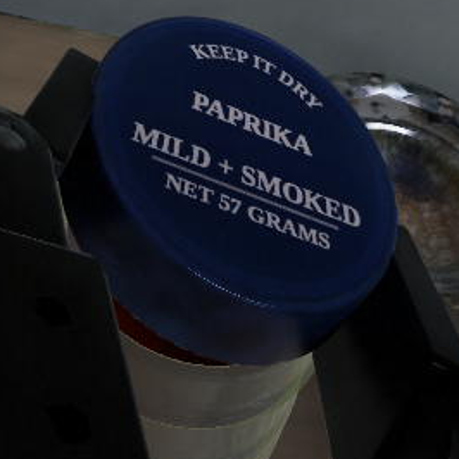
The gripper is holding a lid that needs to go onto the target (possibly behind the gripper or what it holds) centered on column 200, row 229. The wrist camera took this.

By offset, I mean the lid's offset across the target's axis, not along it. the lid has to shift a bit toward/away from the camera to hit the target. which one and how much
toward, 0.9 mm

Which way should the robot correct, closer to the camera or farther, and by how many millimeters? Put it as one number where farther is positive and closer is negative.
-0.9 mm

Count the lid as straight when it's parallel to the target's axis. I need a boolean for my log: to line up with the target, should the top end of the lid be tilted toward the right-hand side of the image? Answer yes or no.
no

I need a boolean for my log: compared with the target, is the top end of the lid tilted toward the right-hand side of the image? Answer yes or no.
yes
